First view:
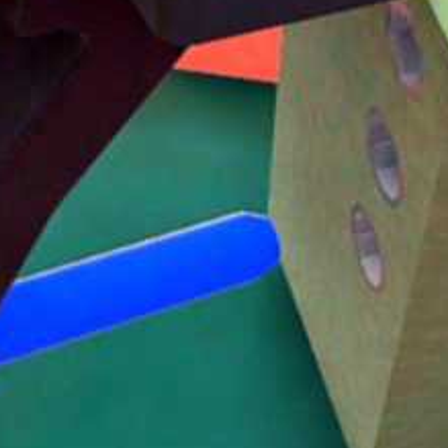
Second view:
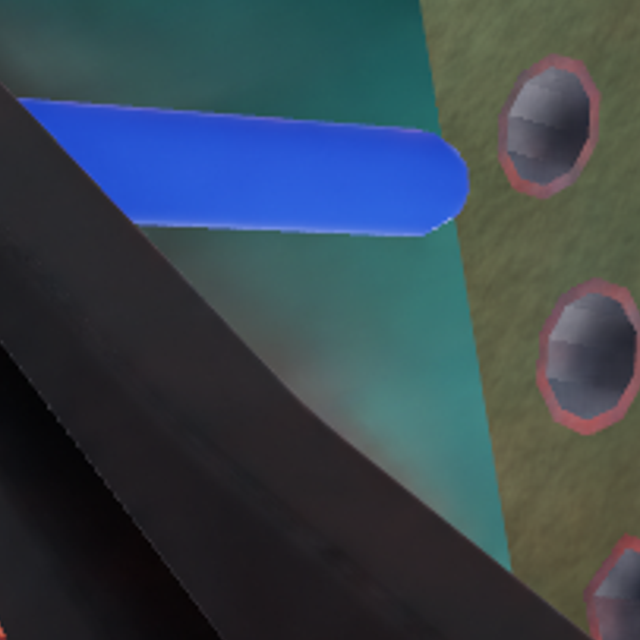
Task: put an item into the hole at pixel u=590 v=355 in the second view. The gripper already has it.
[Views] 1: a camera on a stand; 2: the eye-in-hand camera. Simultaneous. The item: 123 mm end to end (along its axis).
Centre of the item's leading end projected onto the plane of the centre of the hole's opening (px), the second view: x=566, y=214
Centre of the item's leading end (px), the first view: x=269, y=239
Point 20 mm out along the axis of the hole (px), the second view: x=388, y=315
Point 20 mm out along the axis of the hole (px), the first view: x=208, y=200
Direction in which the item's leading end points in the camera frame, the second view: [0.82, 0.10, 0.56]
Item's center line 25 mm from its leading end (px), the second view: x=151, y=166
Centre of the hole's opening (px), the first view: x=383, y=157
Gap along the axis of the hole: 12.5 mm
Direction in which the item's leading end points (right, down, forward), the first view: [0.87, -0.24, 0.42]
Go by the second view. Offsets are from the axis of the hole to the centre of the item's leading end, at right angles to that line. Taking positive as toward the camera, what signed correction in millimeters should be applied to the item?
+5.7 mm
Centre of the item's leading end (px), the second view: x=445, y=184
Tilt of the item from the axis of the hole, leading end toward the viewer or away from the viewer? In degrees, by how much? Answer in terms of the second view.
Toward, 3°
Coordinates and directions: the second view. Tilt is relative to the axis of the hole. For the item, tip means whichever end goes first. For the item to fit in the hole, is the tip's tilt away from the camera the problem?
No
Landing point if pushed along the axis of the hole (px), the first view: x=373, y=213
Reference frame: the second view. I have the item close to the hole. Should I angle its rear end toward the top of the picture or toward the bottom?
Top
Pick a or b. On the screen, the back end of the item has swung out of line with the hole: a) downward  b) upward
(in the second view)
a
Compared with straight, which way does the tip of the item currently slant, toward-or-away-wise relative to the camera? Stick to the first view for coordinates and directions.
Away from the camera
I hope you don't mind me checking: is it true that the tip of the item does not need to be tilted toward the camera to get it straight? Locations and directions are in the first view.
No
